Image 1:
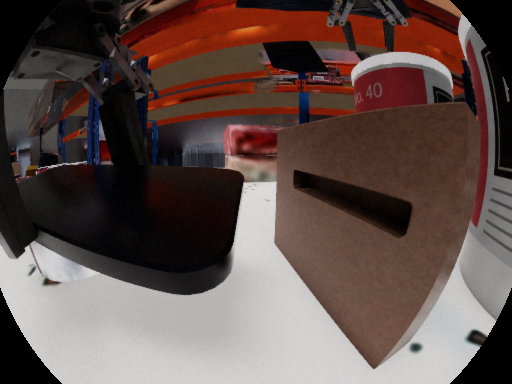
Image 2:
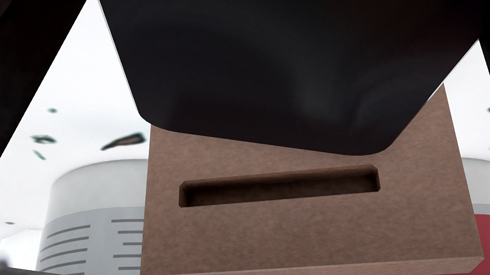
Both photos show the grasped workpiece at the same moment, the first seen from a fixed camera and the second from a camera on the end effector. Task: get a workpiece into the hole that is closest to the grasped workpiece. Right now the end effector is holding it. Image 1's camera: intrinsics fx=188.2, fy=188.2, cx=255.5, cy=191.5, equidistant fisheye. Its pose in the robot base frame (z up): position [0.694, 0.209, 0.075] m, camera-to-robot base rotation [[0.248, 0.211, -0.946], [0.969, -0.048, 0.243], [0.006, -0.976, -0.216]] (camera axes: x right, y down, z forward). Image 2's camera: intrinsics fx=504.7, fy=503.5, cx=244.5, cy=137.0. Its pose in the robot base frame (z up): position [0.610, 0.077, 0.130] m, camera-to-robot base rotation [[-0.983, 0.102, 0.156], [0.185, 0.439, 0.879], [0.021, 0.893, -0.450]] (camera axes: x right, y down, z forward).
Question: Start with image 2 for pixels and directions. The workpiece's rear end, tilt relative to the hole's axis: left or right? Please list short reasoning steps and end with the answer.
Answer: Leading end at (261, 131)
50 mm back along its center line: (277, 45)
If it were straight, that would be at (227, 36)
The difference has a component of 43.4 px right
At about 4.28 px/mm, that's 43.4 / 4.28 = 10.1 mm
Its rear end leans asin(10.1 / 50) = 12° that way, so its leading end points left
Final answer: Right
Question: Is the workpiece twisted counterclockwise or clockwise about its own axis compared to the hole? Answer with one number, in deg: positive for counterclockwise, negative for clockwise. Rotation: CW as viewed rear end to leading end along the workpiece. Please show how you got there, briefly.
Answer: Across its leading end, its midline runs from (163, 117) to (359, 144)
Matched to the hole, that would run from (161, 131) to (358, 131)
So it's rolled about 9° clockwise
Final answer: -9
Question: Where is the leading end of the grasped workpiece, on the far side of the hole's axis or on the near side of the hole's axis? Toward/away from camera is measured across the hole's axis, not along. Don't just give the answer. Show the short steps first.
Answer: Image 2: leading end at (261, 131), hole at (275, 186)
Image 1: leading end at (240, 208), hole at (331, 192)
Let g be the gap along the axis, d the offset away from image 2's camera, and s the offset to the right in image 2
s ≈ 1.7 mm
In image 2 it looks 18.1 mm out along the axis: 0.38 g + 0.93 d - 0.01 s = 18.1
In image 1 it looks 32.2 mm out along the axis: 0.8 g - 0.01 d + 0.6 s = 32.2
Solving: g = 39.0 mm, d = 3.5 mm
Final answer: Far side
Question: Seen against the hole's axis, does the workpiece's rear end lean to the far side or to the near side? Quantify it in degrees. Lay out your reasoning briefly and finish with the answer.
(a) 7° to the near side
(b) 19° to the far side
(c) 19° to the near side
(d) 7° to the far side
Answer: Leading end at (261, 131)
50 mm back along its center line: (277, 45)
If it were straight, that would be at (227, 36)
The difference has a component of 22.0 px to the near side
At about 3.4 px/mm, that's 22.0 / 3.4 = 6.5 mm
Its rear end leans asin(6.5 / 50) = 7° that way, so its leading end points to the far side
Final answer: a
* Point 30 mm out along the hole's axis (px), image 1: (265, 196)
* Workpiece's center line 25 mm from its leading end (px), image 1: (175, 202)
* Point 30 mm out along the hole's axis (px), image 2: (264, 154)
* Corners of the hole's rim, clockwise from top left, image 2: (179, 181), (376, 163), (381, 191), (178, 207)
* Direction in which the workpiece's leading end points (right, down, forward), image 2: [-0.05, 0.39, 0.92]
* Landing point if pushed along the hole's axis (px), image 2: (276, 176)
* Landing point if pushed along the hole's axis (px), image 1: (330, 201)
